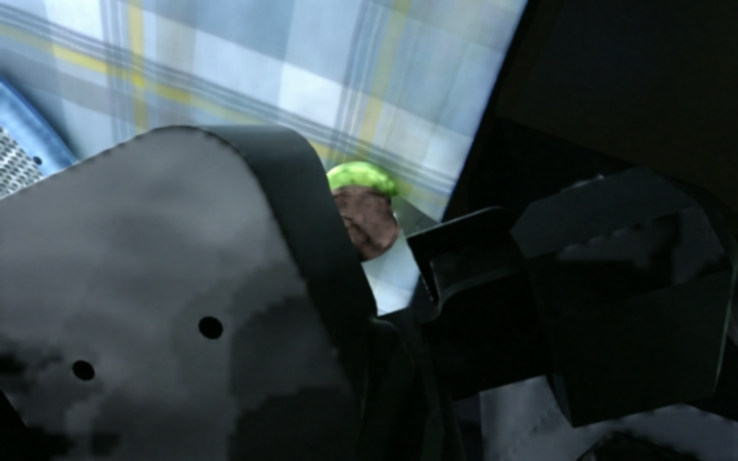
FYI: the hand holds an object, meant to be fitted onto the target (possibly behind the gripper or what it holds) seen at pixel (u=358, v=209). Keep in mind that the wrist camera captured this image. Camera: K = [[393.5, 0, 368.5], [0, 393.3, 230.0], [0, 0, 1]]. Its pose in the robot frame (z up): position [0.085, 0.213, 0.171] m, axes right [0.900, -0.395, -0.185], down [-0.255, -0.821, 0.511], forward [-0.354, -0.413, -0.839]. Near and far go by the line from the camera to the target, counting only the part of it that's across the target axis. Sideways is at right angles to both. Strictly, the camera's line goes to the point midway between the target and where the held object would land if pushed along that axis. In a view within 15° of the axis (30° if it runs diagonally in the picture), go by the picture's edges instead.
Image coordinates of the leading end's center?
(354, 222)
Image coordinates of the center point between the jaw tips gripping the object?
(349, 224)
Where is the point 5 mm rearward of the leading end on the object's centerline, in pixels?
(353, 228)
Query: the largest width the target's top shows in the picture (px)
90
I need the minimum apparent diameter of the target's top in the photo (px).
77
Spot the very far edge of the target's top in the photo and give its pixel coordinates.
(343, 243)
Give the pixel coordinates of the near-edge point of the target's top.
(375, 170)
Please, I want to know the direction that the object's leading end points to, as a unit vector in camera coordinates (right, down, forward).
[-0.01, -0.53, 0.85]
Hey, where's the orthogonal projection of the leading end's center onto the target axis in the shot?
(355, 215)
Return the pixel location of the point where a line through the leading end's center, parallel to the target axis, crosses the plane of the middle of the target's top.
(356, 216)
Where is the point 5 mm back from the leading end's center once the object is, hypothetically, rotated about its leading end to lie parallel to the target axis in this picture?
(351, 227)
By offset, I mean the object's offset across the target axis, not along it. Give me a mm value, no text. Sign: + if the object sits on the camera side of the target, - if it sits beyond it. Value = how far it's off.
-4.0
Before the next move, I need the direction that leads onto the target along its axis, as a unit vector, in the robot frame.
[0.00, 0.00, -1.00]
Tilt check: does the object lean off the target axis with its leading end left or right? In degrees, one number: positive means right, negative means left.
-11
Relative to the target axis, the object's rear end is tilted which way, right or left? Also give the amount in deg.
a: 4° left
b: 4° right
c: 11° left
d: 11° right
d
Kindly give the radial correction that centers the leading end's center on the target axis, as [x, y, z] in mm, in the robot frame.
[2.4, 3.3, 0.0]
